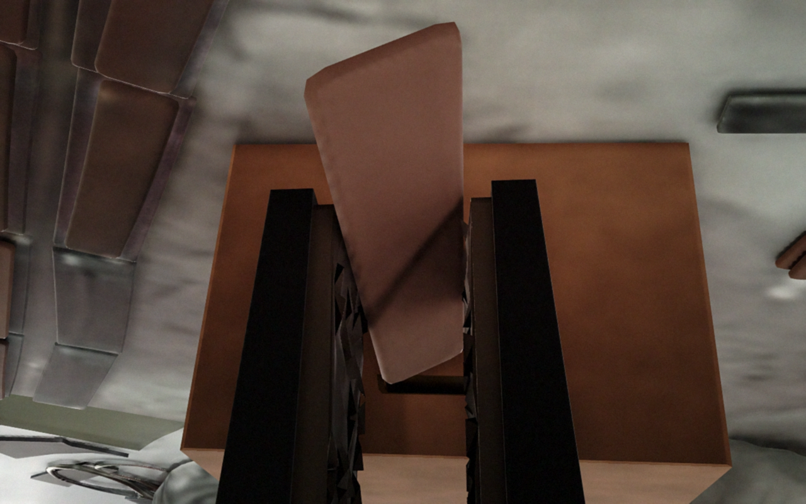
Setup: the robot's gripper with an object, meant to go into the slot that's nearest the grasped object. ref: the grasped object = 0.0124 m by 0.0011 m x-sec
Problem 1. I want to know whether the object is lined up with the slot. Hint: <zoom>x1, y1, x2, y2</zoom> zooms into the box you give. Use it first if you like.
<zoom>320, 250, 540, 470</zoom>
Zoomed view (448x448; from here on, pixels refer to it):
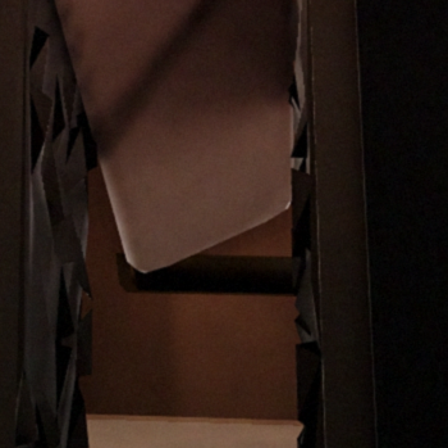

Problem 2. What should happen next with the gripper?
Turn the object 27° clockwise, as seen from its back end. Then slide it straight in.

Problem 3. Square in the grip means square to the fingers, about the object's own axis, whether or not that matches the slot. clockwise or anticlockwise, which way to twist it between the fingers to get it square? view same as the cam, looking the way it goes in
clockwise

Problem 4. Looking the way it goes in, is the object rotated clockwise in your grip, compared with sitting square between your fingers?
No

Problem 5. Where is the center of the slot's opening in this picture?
(222, 274)

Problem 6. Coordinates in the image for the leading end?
(215, 240)

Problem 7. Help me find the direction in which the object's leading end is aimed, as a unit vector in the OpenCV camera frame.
[0.07, 0.46, 0.88]

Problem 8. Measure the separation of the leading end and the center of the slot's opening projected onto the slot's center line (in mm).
8.9 mm

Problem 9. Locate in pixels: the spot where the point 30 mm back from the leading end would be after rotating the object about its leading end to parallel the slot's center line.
(184, 48)

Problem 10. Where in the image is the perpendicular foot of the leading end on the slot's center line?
(215, 233)

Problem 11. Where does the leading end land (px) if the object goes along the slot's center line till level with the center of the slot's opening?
(221, 281)
